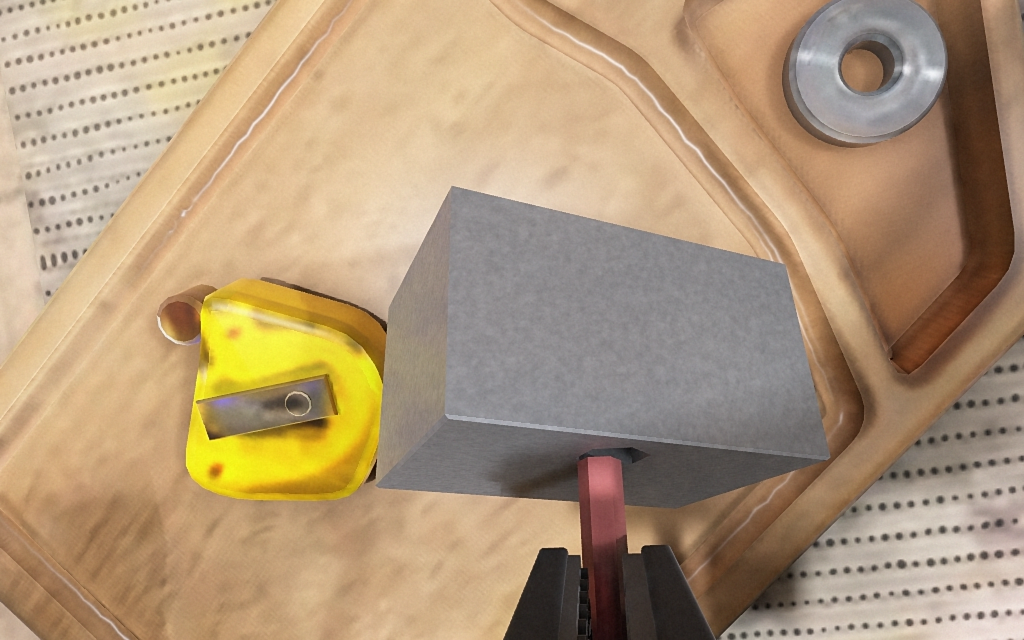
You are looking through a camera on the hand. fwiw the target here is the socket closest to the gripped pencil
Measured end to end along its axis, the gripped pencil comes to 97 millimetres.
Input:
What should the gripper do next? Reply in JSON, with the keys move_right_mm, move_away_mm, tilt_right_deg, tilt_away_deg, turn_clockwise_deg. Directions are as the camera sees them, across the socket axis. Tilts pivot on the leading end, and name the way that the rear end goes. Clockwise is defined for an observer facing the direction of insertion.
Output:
{"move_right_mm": 2.5, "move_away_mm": -2.2, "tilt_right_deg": 1, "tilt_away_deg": -1, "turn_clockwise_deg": 0}
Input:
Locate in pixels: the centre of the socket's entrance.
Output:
(613, 456)
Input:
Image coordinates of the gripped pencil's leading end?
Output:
(599, 461)
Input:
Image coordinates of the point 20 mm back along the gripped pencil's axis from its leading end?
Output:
(606, 583)
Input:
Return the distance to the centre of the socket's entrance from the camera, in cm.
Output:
11.8 cm
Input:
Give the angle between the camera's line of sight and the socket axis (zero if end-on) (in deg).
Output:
75°
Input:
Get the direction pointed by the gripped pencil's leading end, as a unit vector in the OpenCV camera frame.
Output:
[-0.01, -0.90, 0.43]
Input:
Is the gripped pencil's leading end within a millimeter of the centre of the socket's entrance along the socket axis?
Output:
Yes
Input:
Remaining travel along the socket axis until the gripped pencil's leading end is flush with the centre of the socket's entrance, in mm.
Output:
0 mm
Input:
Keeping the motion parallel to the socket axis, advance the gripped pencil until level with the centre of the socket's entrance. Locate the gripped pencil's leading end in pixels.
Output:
(599, 460)
